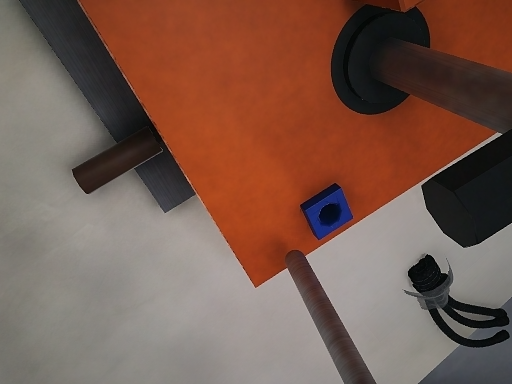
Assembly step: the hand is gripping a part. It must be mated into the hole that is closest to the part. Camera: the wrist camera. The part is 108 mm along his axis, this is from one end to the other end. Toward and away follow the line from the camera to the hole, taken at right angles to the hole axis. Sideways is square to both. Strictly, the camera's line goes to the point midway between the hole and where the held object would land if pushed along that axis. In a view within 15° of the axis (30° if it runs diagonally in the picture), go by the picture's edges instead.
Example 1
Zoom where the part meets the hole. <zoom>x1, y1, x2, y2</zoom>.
<zoom>210, 160, 410, 360</zoom>
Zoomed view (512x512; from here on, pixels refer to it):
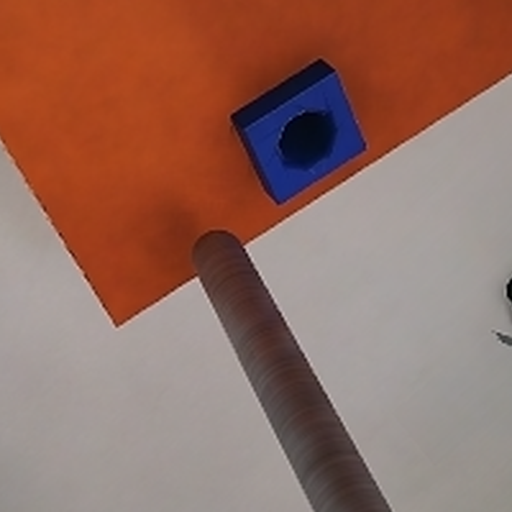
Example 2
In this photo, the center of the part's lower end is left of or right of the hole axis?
left
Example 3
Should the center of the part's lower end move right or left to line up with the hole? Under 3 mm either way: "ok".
right
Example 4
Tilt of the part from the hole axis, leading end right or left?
right
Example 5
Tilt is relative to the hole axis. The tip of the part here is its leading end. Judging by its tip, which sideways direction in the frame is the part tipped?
Right
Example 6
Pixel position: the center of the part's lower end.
[210, 241]
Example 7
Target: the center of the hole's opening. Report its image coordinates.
[307, 140]
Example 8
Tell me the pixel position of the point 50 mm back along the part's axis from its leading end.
[338, 486]
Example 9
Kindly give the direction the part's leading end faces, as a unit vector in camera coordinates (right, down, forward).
[-0.24, -0.47, 0.85]
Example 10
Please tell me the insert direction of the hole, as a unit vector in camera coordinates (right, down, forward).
[-0.37, -0.43, 0.83]
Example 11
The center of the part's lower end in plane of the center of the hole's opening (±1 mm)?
no
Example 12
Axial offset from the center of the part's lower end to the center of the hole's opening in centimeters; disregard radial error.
0.55 cm
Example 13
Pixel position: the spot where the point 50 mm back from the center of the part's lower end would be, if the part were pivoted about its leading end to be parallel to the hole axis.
[391, 465]
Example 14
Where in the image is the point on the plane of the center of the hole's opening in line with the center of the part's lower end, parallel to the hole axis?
[194, 222]
